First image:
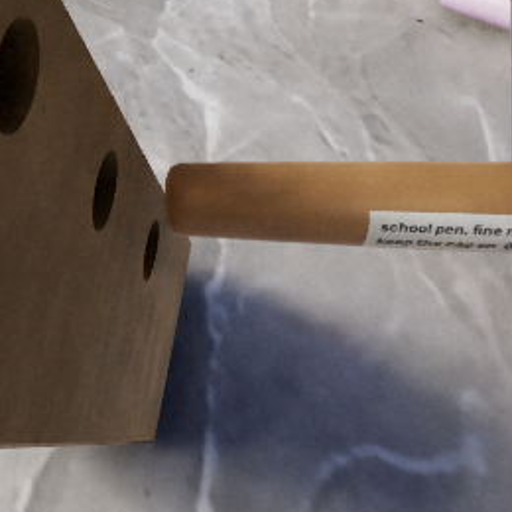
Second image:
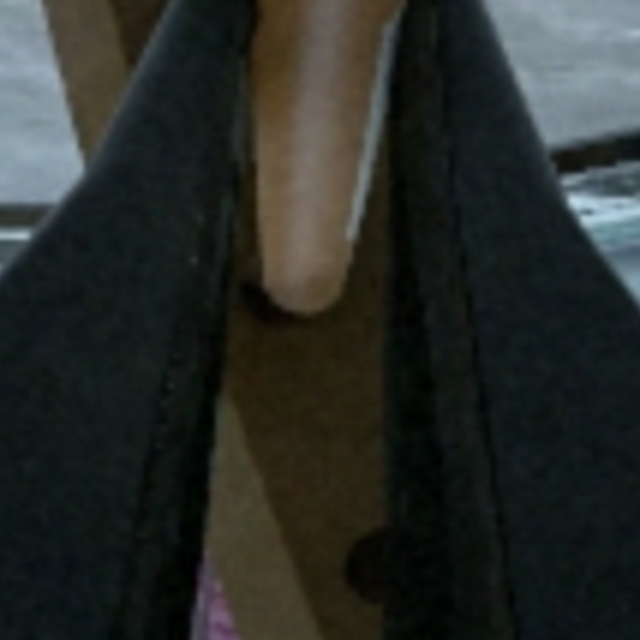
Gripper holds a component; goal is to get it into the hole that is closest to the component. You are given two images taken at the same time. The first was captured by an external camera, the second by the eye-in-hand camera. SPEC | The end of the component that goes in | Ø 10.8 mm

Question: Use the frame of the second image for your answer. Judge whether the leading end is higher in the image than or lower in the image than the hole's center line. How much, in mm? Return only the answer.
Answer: Lower, 0.8 mm

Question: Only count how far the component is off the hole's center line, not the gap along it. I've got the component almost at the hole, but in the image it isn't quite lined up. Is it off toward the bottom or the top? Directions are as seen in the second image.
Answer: bottom

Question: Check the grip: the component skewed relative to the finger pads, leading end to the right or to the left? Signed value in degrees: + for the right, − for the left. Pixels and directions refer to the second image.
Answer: 0

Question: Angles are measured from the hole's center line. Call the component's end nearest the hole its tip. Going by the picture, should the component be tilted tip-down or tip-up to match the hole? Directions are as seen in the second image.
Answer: tip-up

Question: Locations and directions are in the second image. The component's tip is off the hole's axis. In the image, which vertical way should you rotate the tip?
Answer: Up

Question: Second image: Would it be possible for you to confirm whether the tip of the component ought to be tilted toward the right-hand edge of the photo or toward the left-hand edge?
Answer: It ought to be tilted toward the left-hand edge.

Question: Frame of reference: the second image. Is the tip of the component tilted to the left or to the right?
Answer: The tip is tilted to the right.
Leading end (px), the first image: [167, 198]
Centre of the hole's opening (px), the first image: [105, 190]
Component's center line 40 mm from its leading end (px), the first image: [476, 206]
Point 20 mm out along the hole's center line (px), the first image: [254, 222]
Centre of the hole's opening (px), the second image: [282, 288]
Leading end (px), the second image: [303, 283]
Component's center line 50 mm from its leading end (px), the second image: [320, 100]
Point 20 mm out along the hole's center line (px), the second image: [339, 260]
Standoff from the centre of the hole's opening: 8.7 mm
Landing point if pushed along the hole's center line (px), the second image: [280, 294]
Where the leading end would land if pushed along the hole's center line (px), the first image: [105, 185]

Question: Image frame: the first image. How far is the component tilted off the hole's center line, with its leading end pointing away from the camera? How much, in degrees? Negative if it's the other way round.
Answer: -18
